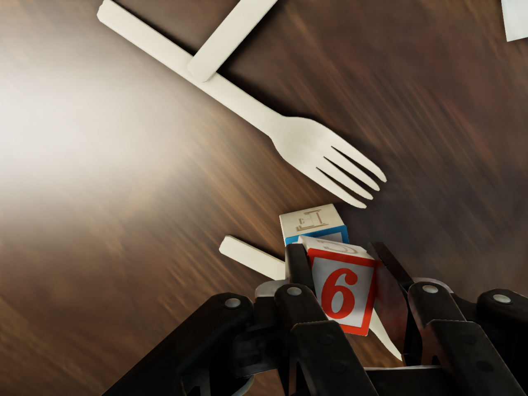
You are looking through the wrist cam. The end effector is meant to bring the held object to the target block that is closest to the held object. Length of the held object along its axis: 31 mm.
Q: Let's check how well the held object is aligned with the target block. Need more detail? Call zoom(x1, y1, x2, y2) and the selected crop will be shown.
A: zoom(240, 170, 400, 330)
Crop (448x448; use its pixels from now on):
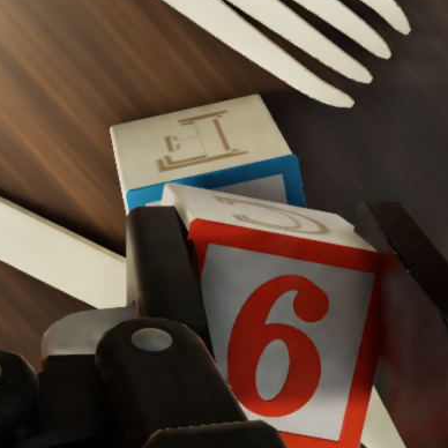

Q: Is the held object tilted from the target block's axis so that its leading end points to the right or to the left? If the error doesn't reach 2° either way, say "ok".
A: Left

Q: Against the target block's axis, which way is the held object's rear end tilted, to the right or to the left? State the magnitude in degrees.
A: 4° right

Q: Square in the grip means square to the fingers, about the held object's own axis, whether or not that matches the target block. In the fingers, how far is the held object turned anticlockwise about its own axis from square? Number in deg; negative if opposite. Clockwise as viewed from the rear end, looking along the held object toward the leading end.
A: -11

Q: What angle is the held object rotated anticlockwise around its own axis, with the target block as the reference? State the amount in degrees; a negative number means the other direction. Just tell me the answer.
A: -24

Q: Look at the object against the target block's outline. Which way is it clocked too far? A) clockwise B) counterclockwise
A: A

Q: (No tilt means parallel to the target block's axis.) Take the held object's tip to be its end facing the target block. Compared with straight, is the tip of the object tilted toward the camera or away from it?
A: The tip is tilted 13° away from the camera.

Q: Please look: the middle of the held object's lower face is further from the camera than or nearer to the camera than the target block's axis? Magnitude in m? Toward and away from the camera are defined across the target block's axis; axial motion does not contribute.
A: 0.0026 m further

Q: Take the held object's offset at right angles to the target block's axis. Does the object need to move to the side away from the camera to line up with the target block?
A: No
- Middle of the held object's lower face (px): (233, 286)
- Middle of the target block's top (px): (223, 250)
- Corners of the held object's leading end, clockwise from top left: (164, 180), (339, 213), (301, 391), (128, 359)
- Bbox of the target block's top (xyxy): [119, 154, 324, 341]
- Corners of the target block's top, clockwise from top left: (119, 193), (297, 154), (324, 306), (154, 341)
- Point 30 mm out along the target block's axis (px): (256, 346)
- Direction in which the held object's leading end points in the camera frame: [-0.02, -0.07, 1.00]
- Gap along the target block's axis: 0.0076 m
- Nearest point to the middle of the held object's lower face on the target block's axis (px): (231, 272)
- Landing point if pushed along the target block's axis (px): (226, 264)
